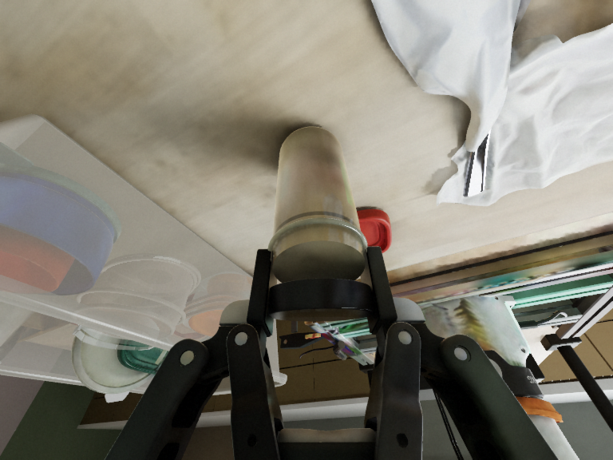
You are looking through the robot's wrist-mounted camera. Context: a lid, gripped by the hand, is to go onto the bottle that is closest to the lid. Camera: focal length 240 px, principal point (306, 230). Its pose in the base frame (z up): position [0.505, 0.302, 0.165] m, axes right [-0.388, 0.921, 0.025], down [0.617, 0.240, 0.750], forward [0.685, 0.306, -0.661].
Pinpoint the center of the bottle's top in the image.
(318, 269)

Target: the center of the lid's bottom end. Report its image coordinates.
(319, 291)

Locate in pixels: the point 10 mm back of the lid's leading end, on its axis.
(320, 312)

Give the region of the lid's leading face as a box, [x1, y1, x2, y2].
[267, 278, 370, 300]

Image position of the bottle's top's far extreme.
(320, 291)

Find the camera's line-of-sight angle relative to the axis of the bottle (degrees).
58 deg

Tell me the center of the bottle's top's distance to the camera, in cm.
11.8 cm

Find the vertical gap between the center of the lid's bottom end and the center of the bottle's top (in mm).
7 mm

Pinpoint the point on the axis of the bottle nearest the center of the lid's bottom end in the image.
(319, 283)

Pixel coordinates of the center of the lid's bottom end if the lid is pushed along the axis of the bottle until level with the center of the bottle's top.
(318, 278)

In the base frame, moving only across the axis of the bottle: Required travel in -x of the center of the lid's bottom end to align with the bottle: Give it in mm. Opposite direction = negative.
7

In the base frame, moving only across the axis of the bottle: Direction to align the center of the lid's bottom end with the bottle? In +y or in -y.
-y

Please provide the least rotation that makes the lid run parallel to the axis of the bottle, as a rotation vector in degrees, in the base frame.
[5, -14, 0]

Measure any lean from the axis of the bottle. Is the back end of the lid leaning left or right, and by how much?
Left, 2°

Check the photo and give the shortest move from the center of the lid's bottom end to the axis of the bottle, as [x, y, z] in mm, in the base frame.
[-7.4, -3.3, 0.0]

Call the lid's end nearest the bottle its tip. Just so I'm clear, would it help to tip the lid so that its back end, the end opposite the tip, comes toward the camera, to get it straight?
Yes

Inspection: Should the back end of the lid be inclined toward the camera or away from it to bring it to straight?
The back end should be inclined 15° toward the camera.

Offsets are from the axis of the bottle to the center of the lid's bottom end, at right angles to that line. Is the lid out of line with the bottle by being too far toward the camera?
No
